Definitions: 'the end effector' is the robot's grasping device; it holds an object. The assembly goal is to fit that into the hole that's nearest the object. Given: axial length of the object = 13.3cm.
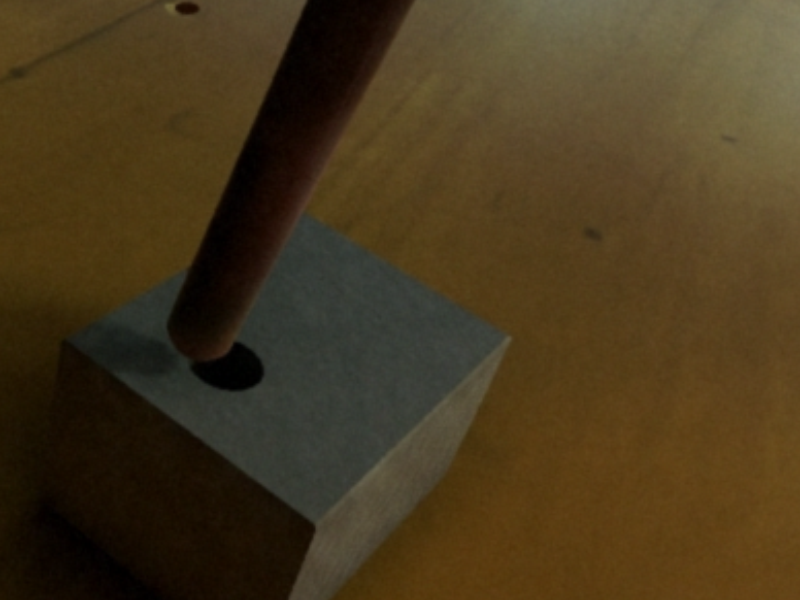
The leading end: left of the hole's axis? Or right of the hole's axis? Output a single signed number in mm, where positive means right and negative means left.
-4.8
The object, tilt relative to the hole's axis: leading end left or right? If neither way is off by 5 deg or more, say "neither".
Left
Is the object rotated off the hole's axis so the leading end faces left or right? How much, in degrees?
Left, 8 deg
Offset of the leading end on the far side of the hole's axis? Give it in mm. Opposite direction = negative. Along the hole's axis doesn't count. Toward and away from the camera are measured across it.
-1.4
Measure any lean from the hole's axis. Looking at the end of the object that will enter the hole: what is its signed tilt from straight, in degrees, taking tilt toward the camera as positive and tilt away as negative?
-11°
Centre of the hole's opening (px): [225, 363]
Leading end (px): [195, 340]
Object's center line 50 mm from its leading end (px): [332, 53]
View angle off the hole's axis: 49 deg
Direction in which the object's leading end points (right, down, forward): [-0.30, 0.60, 0.74]
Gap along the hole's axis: 3.8 mm
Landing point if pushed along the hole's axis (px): [190, 361]
